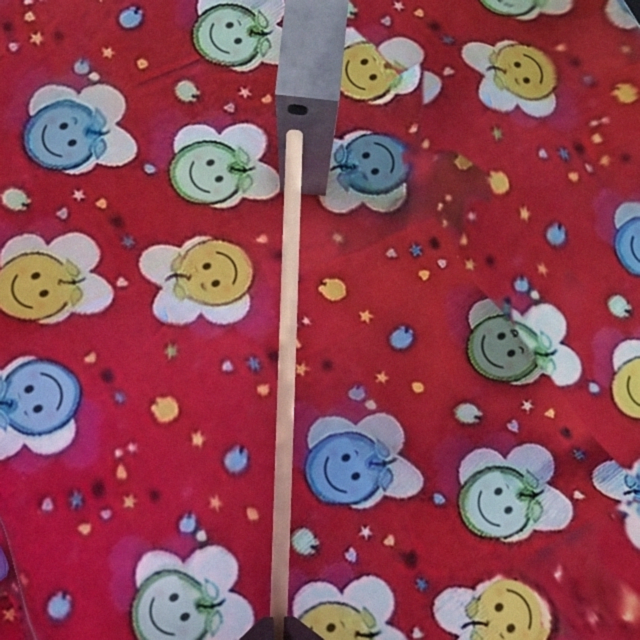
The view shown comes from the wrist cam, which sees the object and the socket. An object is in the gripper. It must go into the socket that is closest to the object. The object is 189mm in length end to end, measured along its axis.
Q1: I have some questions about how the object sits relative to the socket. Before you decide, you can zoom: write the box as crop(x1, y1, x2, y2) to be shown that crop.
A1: crop(180, 60, 370, 250)
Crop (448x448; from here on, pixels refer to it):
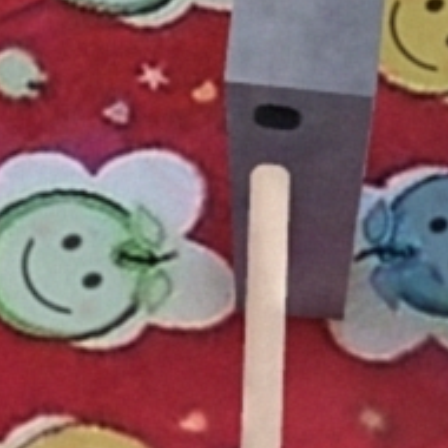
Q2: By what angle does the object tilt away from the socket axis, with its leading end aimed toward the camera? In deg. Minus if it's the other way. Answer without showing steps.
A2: 0
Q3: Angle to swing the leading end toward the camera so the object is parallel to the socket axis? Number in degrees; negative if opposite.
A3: 0
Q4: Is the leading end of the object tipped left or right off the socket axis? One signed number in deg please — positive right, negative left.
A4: -4
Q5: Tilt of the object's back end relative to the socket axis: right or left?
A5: right
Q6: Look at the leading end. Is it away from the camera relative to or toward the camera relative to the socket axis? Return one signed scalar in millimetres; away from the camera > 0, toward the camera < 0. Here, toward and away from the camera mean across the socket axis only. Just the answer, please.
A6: 2.4
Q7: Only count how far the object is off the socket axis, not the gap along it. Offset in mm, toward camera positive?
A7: -2.4 mm
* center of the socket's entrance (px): x=277, y=117
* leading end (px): x=270, y=171
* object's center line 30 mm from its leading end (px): x=262, y=407
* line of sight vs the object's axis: 63°
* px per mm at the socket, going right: 8.3
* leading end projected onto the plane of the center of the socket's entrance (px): x=274, y=126
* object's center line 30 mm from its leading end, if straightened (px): x=245, y=406
